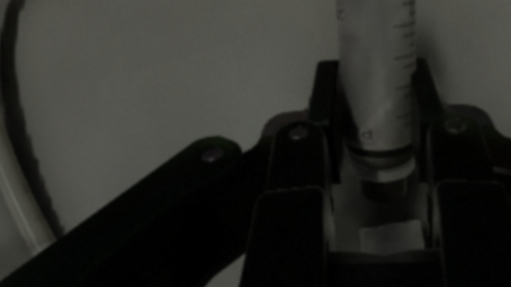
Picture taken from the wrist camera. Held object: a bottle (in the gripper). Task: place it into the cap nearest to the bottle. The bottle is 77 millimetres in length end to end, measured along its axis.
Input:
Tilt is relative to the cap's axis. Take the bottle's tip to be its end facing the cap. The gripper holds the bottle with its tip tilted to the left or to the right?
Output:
The tip is tilted to the left.
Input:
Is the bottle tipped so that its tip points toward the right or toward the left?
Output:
Its tip points toward the left.
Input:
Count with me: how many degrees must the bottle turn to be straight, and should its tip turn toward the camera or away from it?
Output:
34 degrees, toward the camera.
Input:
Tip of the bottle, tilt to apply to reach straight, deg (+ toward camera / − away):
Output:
34°
